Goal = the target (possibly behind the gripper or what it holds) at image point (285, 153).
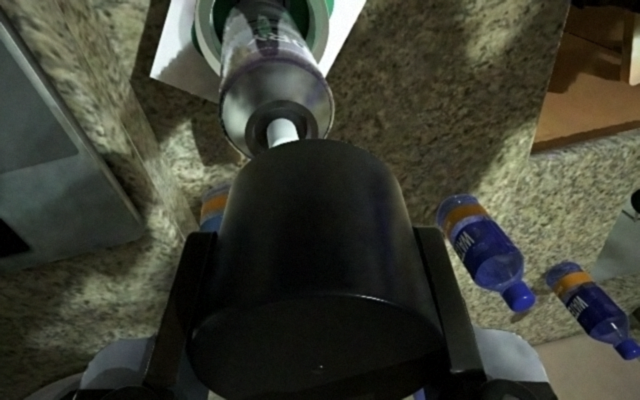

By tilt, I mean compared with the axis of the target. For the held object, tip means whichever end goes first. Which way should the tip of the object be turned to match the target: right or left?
Left
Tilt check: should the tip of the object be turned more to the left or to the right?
left
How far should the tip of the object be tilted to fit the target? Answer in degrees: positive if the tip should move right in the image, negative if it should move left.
-9.6°
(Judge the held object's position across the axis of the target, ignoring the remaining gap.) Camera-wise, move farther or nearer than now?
Farther
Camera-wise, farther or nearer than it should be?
Nearer
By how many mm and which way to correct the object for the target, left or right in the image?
5.1 mm left
